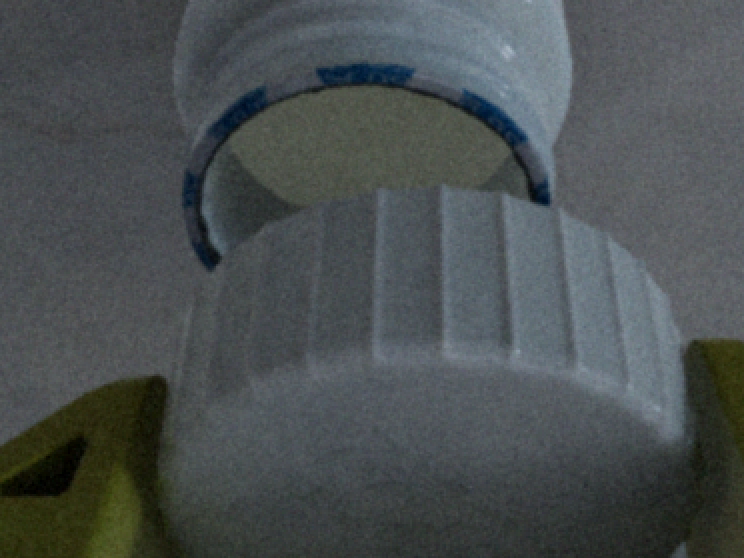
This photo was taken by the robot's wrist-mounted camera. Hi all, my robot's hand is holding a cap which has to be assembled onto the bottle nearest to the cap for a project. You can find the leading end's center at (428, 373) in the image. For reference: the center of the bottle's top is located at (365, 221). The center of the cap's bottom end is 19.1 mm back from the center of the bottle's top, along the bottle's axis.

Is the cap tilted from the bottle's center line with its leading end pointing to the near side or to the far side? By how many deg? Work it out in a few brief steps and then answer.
Leading end at (428, 373)
10 mm back along its center line: (430, 473)
If it were straight, that would be at (431, 474)
The difference has a component of 0.8 px to the near side
At about 7.09 px/mm, that's 0.8 / 7.09 = 0.1 mm
Its back end leans asin(0.1 / 10) = 1° that way, so its leading end points to the far side
Final answer: 1° to the far side
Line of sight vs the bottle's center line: 44°
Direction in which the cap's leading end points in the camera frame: [-0.07, -0.75, 0.66]
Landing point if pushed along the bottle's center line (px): (425, 216)
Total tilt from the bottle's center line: 1°
